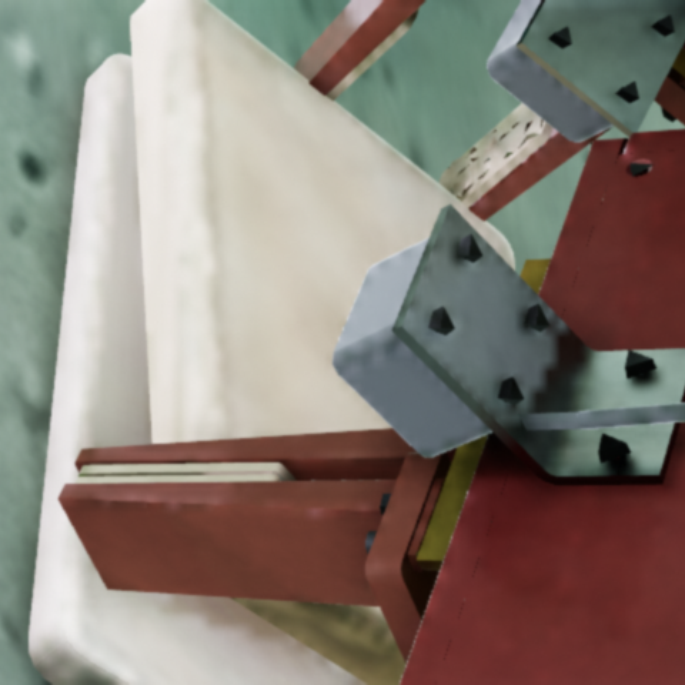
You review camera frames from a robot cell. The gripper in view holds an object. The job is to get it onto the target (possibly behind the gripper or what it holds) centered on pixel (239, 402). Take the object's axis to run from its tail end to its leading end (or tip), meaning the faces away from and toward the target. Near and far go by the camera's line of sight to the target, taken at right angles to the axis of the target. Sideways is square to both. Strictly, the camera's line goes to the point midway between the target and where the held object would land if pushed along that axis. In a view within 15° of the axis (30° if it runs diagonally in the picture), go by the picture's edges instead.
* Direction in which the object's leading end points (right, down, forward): [-0.57, 0.47, 0.68]
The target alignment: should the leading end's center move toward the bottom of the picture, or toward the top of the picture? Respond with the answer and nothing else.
Up
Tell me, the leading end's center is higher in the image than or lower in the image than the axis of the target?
Lower
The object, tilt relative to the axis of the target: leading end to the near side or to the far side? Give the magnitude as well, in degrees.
Far side, 8°
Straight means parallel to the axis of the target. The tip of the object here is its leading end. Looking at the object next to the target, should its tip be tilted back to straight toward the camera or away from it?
Its tip should be tilted back toward the camera.
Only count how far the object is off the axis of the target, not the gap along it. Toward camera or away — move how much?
1.9 mm toward the camera.
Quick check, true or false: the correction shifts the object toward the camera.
True
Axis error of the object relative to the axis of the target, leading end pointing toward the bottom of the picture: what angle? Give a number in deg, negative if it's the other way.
-1
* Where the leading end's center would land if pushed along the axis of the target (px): [255, 413]
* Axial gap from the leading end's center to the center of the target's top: 1.61 cm
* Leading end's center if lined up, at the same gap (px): [290, 359]
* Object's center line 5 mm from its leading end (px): [322, 358]
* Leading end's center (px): [307, 370]
